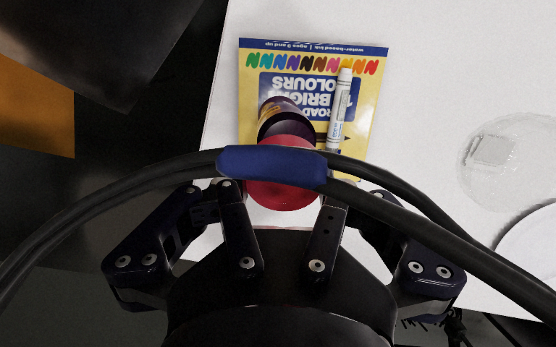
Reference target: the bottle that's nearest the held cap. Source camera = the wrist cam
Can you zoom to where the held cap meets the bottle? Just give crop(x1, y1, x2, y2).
crop(230, 110, 370, 250)
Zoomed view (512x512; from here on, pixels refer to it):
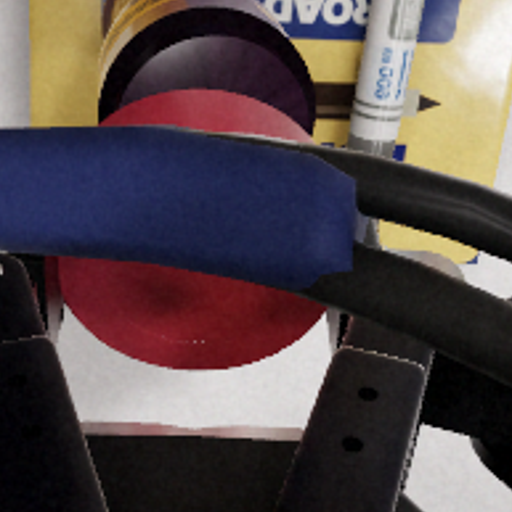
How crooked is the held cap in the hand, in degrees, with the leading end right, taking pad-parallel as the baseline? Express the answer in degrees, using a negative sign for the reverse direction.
-1
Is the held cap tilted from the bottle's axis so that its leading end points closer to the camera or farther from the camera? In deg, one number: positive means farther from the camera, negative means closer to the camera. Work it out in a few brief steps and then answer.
Leading end at [198, 203]
20 mm back along its center line: [197, 273]
If it were straight, that would be at [208, 248]
The difference has a component of 22.7 px farther from the camera
At about 5.3 px/mm, that's 22.7 / 5.3 = 4.3 mm
Its rear end leans asin(4.3 / 20) = 12° that way, so its leading end points closer to the camera
Answer: -12
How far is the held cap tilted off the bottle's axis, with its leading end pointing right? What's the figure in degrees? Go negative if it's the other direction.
9
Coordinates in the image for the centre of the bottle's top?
[212, 131]
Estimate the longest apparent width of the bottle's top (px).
194
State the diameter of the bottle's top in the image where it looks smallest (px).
181
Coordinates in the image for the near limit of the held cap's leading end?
[160, 91]
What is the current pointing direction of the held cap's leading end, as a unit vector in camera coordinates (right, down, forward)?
[0.03, -0.62, 0.79]
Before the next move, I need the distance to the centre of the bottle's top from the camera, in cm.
22.2 cm
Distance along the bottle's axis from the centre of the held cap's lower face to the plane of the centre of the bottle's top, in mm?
34.9 mm
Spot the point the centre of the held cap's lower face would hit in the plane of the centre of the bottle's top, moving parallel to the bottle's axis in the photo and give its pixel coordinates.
[184, 143]
